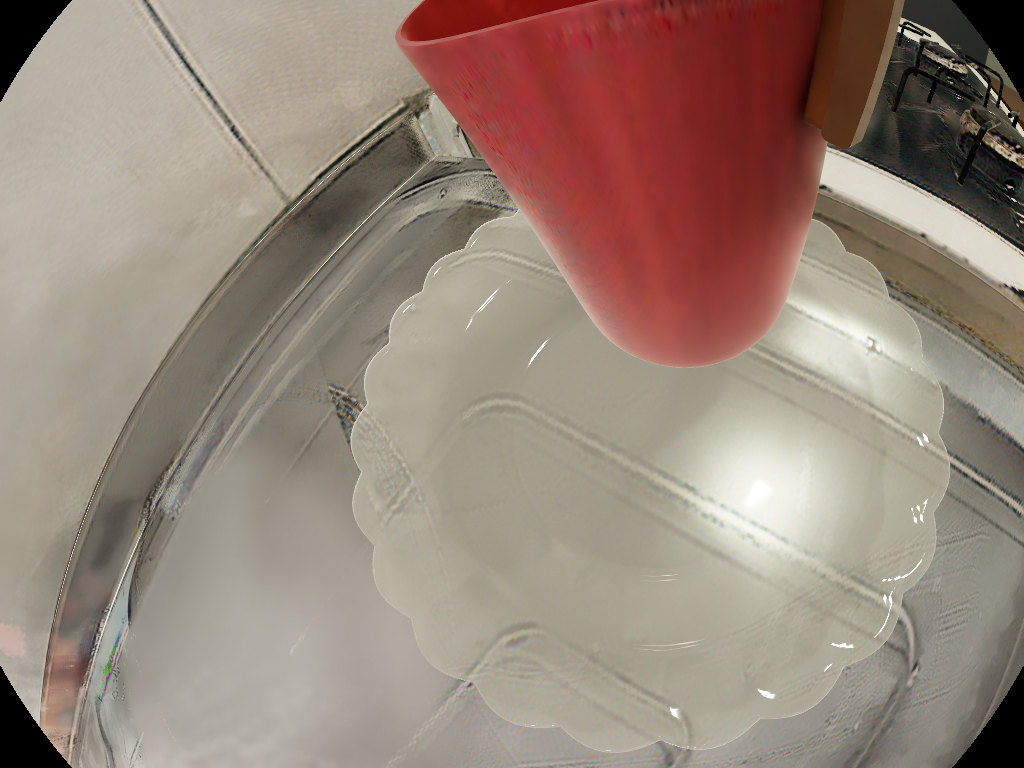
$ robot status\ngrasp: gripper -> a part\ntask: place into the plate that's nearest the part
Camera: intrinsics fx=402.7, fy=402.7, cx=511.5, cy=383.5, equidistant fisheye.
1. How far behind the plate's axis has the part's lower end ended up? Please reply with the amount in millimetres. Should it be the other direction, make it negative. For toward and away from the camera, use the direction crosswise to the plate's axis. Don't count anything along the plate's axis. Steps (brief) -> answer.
Bottom at (682, 269), plate at (658, 381)
Gap along the axis ≈ 7.4 mm
Pushed straight in, it lands at (681, 283)
Its miss has a component of 99.9 px away from the viewer
Scale that way ≈ 2.46 px/mm
Offset = 99.9 / 2.46 = 40.6 mm
Final answer: 40.6
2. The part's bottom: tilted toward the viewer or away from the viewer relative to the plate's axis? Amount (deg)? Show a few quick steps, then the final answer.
If it were straight, the part would be seen about 43° from end-on
It's seen about 34° from end-on
Its rear end leans 43 - 34 = 9° toward the viewer, so its bottom points away from the viewer
Final answer: 9° away
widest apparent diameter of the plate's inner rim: 564 px
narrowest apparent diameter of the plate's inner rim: 539 px
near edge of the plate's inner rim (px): (578, 720)
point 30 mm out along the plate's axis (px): (662, 325)
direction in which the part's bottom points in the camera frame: [0.42, 0.32, 0.85]
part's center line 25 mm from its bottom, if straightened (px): (684, 214)
